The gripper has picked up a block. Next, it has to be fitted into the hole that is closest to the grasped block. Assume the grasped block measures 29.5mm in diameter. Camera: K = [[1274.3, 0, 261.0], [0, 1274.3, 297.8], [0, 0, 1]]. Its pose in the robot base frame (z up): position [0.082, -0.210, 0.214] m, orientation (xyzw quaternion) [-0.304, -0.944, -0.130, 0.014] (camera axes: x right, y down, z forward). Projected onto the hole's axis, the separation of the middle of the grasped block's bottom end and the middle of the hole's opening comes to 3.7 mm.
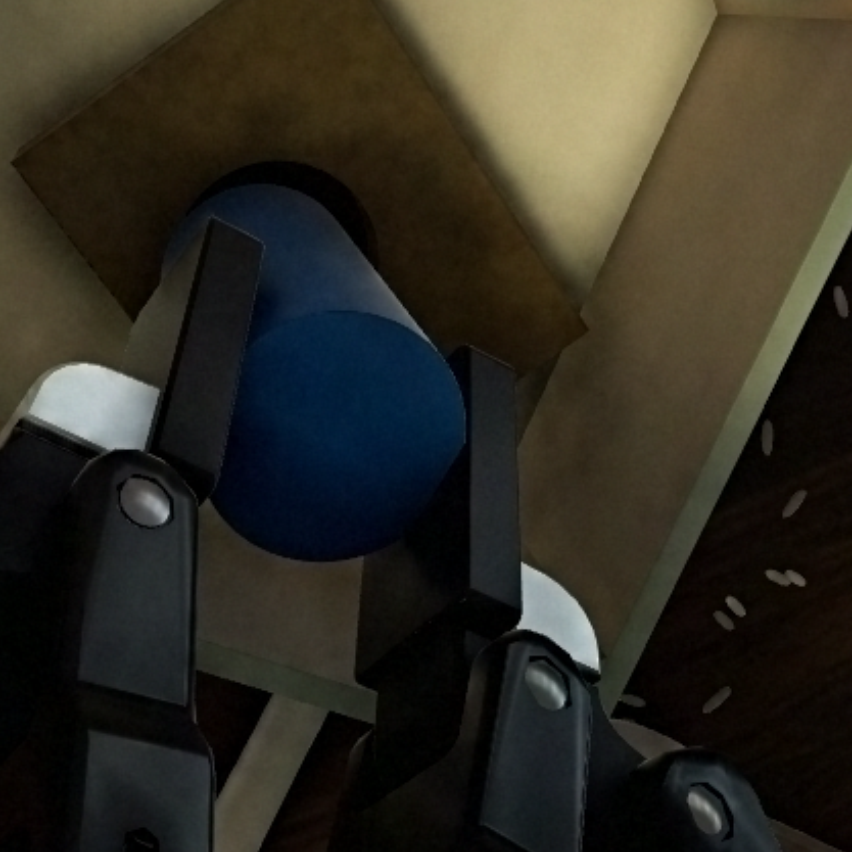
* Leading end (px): (258, 278)
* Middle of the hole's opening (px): (276, 264)
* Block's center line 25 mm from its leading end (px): (283, 334)
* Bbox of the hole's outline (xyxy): [173, 161, 378, 363]
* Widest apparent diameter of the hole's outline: 208 px
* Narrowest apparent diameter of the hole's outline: 201 px
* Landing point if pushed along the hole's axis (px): (255, 273)
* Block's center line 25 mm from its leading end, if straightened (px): (277, 320)

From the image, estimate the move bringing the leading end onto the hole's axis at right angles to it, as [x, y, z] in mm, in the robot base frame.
[-3.4, 0.8, 0.0]

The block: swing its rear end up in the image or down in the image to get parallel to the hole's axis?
Up

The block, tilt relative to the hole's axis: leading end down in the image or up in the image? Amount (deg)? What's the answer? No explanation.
4.4° up

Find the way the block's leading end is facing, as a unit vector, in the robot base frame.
[-0.02, -0.08, -1.00]

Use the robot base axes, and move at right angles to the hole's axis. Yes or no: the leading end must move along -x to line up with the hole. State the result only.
Yes

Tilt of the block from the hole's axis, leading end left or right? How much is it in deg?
1.9° left

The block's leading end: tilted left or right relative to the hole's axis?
Left

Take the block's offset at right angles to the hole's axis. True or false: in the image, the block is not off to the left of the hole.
False

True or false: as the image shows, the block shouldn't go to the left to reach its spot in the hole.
True

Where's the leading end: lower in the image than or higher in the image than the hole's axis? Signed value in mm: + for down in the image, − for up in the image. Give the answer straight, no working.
1

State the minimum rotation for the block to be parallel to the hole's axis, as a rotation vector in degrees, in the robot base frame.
[5, -1, 0]
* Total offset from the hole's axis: 4 mm
